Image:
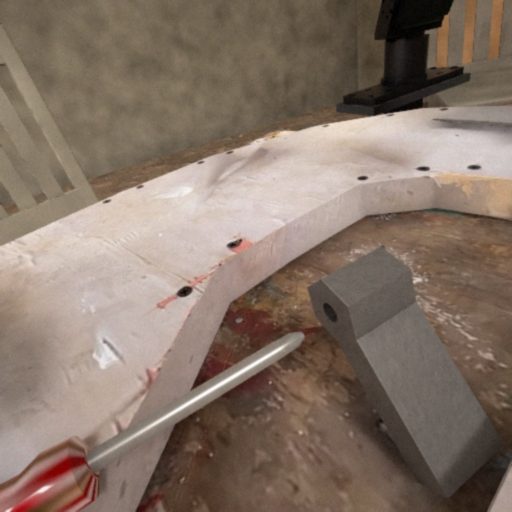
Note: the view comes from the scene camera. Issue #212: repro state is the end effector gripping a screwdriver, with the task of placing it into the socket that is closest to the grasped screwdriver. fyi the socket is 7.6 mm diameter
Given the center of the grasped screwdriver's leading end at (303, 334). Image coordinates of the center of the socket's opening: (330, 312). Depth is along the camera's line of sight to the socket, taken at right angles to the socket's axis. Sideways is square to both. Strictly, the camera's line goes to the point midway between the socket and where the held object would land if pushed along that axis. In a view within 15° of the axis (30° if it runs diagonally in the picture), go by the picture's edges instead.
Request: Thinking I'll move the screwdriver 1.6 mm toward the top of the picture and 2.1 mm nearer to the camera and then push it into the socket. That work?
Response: Yes. It's already straight, so go ahead.
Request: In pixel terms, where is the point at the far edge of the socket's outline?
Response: (326, 315)
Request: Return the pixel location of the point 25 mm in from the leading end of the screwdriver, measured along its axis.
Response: (239, 372)
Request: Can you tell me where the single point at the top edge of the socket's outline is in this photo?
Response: (324, 303)
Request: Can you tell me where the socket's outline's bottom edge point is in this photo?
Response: (336, 322)
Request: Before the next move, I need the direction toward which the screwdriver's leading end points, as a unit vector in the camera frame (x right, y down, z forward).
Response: [0.85, -0.42, 0.31]
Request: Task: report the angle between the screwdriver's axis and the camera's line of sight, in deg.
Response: 71
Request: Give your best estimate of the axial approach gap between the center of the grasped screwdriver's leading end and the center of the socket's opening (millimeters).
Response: 11.9
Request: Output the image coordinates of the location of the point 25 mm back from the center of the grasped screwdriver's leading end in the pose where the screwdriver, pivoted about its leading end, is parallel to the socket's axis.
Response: (239, 372)
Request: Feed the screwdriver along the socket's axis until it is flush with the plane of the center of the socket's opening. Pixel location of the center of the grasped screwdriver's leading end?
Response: (330, 317)
